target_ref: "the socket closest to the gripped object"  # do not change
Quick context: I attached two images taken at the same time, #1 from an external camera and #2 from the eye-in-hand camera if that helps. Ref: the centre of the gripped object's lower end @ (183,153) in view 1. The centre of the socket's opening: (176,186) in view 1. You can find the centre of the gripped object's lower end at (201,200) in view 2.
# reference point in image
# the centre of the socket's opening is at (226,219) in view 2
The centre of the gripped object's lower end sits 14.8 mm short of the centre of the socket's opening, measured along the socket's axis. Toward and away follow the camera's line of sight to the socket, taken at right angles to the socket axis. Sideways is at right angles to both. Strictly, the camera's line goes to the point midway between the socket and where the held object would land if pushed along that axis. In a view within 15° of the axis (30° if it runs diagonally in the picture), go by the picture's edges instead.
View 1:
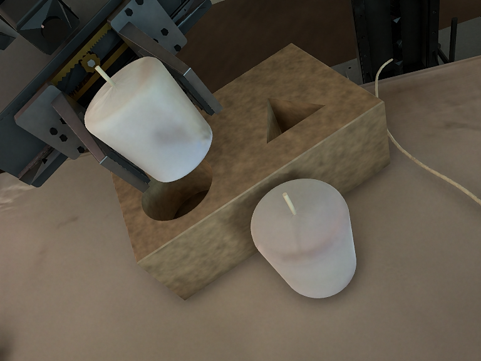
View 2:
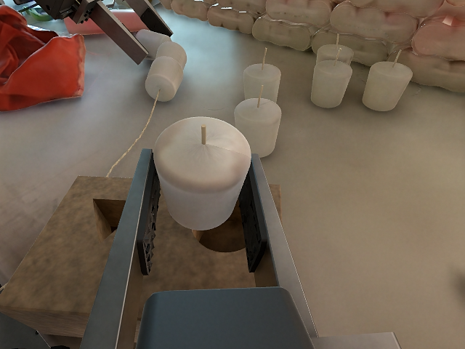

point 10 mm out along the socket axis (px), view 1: (165,173)
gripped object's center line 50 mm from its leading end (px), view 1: (96,68)
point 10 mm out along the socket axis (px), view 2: (225,208)
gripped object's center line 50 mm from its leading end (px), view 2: (204,127)
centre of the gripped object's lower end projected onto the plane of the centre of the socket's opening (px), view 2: (204,217)
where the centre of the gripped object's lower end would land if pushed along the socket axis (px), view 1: (198,173)
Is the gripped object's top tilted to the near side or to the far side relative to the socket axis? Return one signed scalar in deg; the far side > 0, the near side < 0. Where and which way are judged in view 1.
7
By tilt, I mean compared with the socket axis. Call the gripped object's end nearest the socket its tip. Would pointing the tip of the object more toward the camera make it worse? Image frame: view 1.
Yes
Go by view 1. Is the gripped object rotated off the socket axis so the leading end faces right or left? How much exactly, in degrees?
right, 8 degrees
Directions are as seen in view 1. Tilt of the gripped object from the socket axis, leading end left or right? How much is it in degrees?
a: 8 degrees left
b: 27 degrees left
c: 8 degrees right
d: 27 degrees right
c
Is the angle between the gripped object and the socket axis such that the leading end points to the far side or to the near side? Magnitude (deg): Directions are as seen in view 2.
far side, 8 degrees
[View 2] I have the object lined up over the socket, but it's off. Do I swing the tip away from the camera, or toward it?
Toward the camera.
